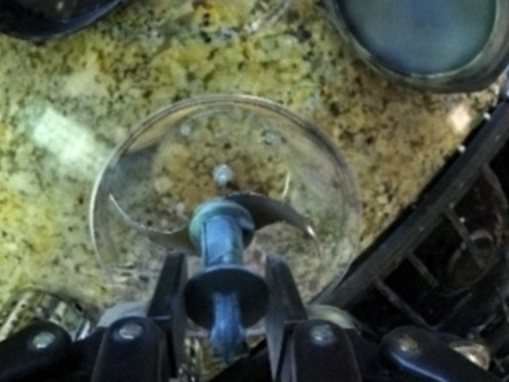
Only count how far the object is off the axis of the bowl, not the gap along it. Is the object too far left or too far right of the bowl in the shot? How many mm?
Left, 2.0 mm

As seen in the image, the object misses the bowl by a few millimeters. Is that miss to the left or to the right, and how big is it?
To the left, 2.0 mm

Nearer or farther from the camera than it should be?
nearer
